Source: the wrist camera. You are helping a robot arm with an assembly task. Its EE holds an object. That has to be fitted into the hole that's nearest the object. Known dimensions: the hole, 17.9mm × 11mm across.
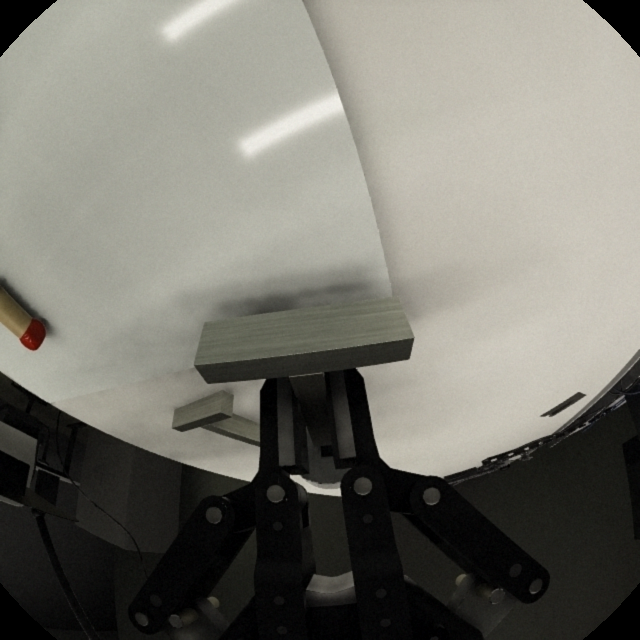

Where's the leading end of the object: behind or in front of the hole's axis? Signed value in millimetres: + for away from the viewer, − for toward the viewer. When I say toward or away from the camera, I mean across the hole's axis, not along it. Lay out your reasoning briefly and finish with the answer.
Leading end at [323, 429], hole at [327, 440]
Gap along the axis ≈ 22.2 mm
Pushed straight in, it lands at [326, 442]
Its miss has a component of 1.0 px toward the viewer
Scale that way ≈ 1.74 px/mm
Offset = 1.0 / 1.74 = 0.6 mm
Answer: -0.6
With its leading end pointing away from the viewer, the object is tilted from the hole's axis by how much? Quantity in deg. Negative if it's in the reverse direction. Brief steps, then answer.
If it were straight, the object would be seen about 19° from end-on
It's seen about 23° from end-on
Its tail end leans 23 - 19 = 4° away from the viewer, so its leading end points toward the viewer
Answer: -4
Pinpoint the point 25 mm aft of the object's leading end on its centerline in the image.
[317, 405]
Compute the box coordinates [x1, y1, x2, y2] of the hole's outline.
[316, 424, 339, 457]
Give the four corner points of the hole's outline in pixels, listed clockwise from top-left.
[316, 426], [336, 424], [339, 455], [318, 457]
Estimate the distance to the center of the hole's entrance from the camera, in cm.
15.8 cm
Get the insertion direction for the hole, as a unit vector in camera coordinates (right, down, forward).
[0.10, 0.64, 0.76]
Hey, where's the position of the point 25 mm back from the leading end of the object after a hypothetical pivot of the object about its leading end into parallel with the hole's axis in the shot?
[317, 410]
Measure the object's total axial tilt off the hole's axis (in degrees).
5
